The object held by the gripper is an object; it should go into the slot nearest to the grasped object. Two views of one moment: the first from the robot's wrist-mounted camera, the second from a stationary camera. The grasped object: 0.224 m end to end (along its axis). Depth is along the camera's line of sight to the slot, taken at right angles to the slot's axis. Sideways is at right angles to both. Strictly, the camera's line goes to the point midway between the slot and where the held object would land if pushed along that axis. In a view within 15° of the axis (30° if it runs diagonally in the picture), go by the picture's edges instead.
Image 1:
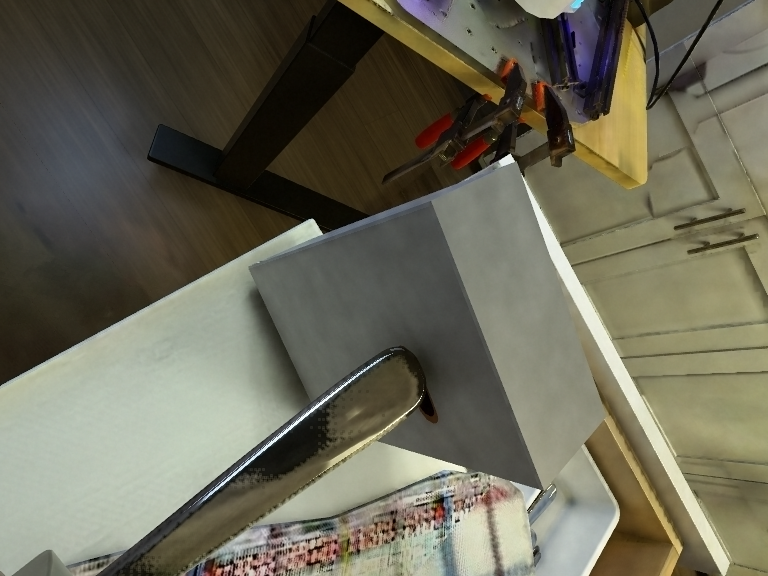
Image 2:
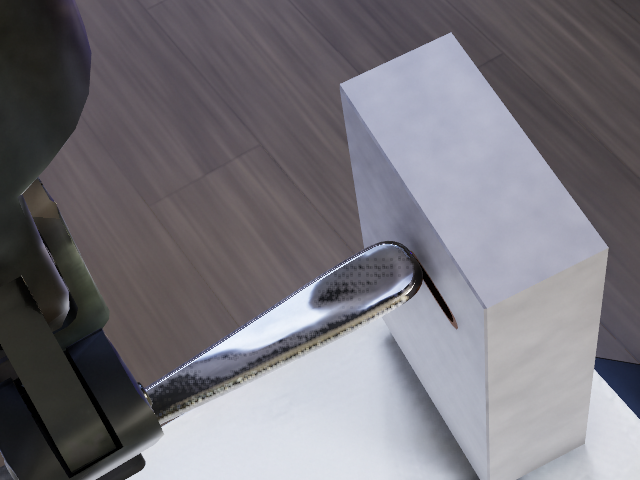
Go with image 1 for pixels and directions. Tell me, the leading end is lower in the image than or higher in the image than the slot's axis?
higher
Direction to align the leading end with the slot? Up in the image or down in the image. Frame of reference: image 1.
down
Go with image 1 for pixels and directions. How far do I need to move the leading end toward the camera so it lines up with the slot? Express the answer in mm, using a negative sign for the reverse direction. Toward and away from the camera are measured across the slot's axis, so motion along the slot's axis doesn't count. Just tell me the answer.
-9.2
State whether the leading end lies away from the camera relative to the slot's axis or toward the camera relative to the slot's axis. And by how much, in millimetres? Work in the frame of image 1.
toward, 9.2 mm
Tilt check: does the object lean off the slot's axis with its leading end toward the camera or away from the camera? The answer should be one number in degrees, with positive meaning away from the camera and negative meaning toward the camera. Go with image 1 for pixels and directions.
-5
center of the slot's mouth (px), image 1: [416, 385]
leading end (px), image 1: [419, 366]
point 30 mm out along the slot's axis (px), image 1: [336, 445]
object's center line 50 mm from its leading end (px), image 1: [261, 482]
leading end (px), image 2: [415, 257]
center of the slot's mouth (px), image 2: [433, 289]
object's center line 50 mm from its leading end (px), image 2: [247, 354]
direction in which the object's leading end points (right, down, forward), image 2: [0.86, -0.49, 0.11]
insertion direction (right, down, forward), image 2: [0.89, -0.43, 0.15]
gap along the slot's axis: 1.1 mm
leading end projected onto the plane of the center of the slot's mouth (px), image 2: [419, 256]
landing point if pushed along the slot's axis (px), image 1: [422, 364]
